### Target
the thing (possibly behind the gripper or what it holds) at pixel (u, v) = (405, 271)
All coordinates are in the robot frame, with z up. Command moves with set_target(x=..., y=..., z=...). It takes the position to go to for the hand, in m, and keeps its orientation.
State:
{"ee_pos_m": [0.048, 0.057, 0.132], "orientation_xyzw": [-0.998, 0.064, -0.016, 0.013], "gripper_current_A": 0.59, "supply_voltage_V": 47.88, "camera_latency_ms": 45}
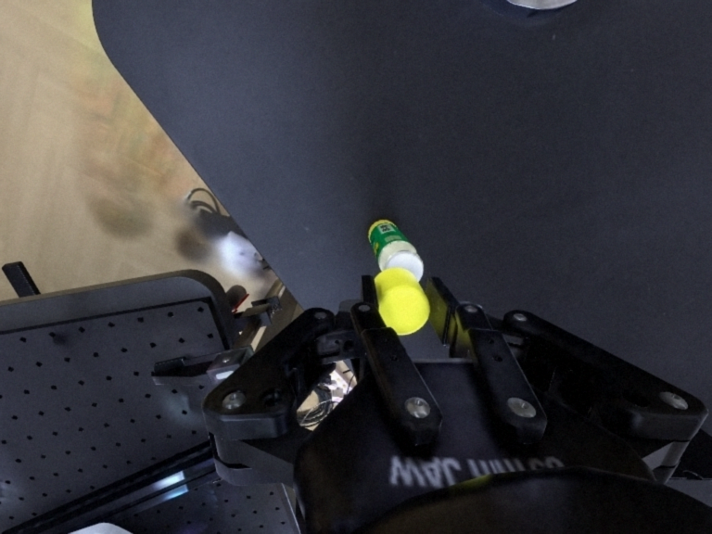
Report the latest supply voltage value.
47.88 V
